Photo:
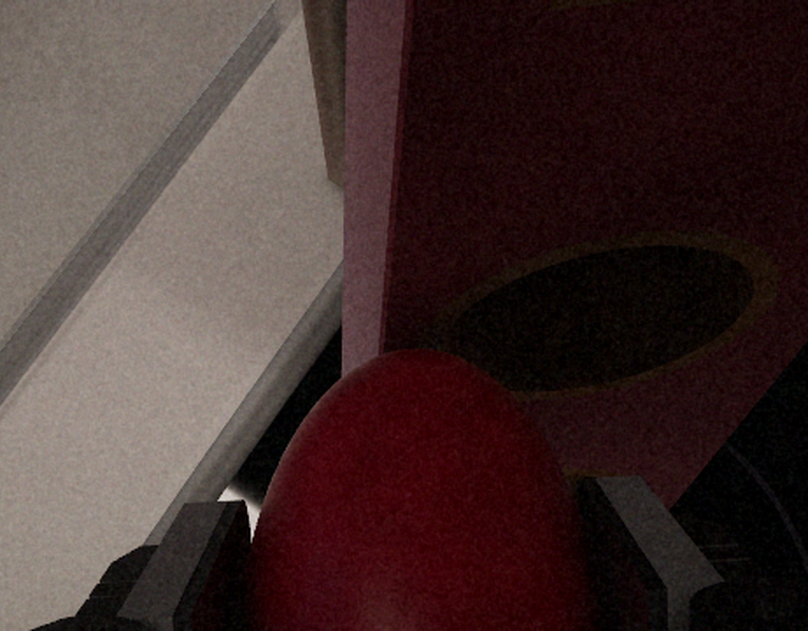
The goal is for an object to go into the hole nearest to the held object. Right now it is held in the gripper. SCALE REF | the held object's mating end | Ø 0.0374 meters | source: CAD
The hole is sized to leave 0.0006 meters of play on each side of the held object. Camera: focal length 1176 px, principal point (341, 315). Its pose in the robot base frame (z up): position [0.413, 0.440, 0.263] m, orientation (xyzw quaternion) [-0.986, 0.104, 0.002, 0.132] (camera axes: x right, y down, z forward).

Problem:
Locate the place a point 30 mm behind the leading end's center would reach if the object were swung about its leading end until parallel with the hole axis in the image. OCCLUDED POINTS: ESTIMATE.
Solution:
(460, 604)

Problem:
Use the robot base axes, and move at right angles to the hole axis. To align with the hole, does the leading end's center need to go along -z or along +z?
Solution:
-z

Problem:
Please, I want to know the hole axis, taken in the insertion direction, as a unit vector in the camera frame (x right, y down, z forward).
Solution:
[-0.13, -0.88, 0.45]

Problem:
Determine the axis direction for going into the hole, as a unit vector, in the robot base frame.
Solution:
[0.06, 0.98, -0.20]

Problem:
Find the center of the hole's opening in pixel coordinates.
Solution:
(595, 326)

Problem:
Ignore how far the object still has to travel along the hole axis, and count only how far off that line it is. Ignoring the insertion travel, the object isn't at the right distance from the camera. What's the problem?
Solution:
It's too close to the camera.

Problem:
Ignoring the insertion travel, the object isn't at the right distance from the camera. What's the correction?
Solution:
Move it farther from the camera.

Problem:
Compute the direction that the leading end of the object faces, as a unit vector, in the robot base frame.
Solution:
[0.21, 0.95, -0.21]

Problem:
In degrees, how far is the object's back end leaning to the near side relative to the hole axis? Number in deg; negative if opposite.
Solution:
1.9

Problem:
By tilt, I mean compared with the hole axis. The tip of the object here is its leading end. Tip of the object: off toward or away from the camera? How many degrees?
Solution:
Away, 1.9°

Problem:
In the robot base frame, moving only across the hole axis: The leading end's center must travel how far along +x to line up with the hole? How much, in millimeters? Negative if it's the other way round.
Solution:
23

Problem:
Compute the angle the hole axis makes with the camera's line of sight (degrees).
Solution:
66.0°

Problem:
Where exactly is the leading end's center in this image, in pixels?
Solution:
(416, 357)

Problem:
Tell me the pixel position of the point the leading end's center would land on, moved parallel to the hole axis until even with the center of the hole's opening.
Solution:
(413, 342)

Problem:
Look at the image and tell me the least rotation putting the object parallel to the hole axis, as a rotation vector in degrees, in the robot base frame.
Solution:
[1, 2, 8]

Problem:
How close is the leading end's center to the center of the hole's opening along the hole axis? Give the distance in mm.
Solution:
2 mm

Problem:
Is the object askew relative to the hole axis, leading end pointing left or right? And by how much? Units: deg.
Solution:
right, 8.3°

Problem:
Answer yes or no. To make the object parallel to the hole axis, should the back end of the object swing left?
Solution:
no

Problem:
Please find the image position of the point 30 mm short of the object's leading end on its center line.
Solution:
(419, 606)

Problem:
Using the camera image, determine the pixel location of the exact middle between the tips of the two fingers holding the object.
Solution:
(416, 589)
